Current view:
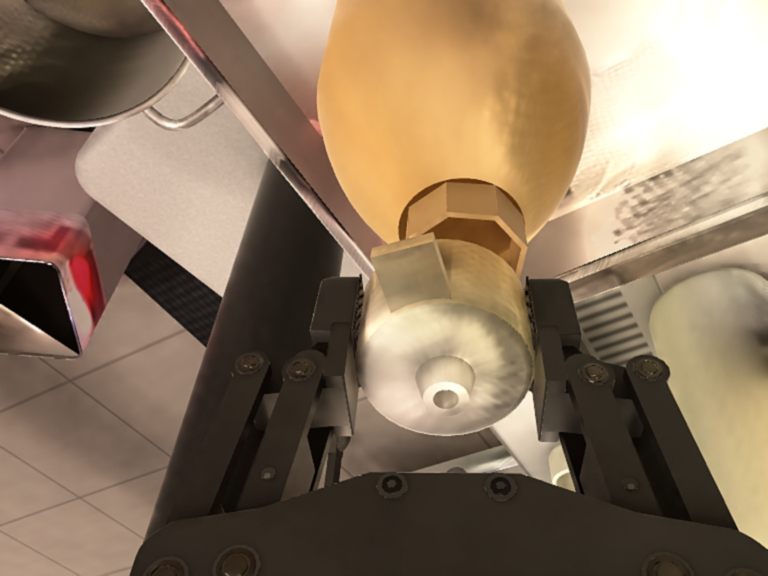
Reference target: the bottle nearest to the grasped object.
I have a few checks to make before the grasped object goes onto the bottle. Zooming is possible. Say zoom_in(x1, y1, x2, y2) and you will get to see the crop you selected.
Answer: zoom_in(260, 90, 650, 480)
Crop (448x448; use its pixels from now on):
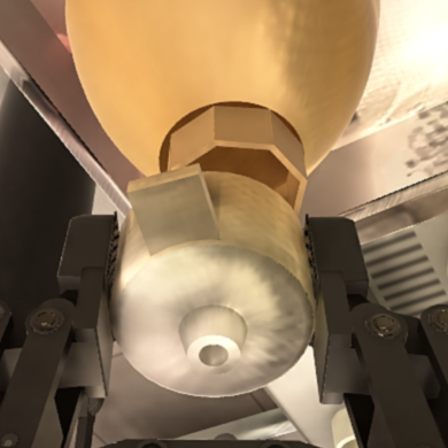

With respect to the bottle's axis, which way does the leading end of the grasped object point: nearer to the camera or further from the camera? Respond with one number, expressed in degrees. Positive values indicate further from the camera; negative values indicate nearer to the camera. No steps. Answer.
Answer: 8

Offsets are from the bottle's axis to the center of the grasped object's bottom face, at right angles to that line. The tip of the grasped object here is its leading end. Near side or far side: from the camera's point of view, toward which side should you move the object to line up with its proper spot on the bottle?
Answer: Far side

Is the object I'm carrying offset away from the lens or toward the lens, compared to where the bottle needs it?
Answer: It's offset toward the lens.

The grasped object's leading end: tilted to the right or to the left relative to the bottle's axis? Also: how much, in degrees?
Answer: left, 1°

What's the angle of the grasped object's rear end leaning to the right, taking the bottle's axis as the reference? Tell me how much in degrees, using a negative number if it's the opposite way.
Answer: 1
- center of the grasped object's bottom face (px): (210, 248)
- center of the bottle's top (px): (234, 197)
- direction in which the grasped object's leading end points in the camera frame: [0.05, -0.57, 0.82]
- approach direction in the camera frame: [0.05, -0.67, 0.74]
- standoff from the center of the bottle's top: 18.1 mm
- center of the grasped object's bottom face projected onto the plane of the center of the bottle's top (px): (209, 190)
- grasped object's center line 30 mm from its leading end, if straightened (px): (212, 369)
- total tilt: 8°
